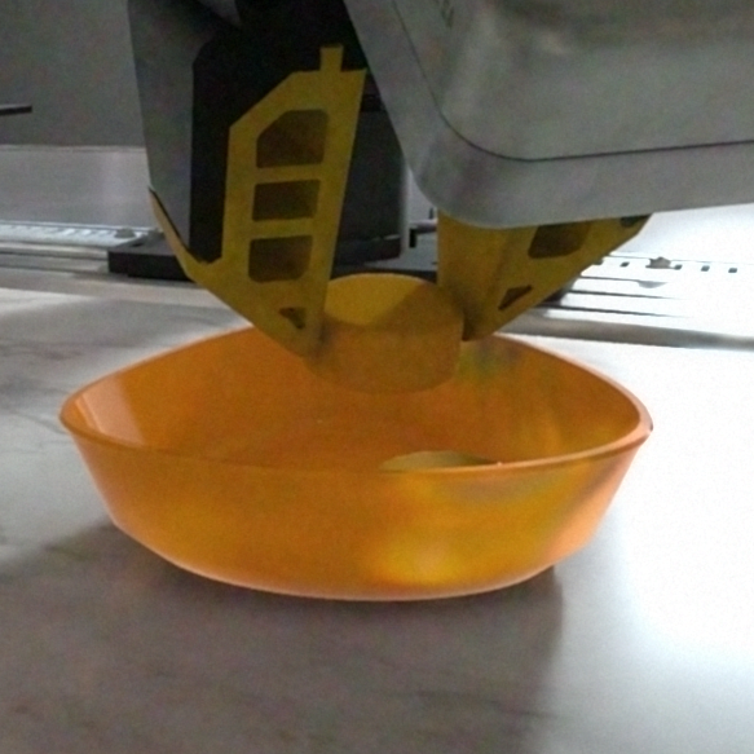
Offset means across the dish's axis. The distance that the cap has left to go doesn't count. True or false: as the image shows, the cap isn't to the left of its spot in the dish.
True
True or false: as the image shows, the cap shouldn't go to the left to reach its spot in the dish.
False
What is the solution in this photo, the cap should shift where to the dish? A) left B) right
A
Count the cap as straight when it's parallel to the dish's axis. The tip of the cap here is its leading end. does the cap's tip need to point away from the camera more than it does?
no
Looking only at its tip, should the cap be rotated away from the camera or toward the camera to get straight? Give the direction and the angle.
Toward the camera, 10°
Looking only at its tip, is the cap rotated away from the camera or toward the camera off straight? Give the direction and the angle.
Away from the camera, 10°
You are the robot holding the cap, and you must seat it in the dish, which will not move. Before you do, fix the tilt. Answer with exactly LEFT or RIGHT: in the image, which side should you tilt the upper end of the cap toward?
LEFT
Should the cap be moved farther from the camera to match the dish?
Yes
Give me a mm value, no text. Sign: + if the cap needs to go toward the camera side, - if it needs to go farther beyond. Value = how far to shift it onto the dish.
-4.2
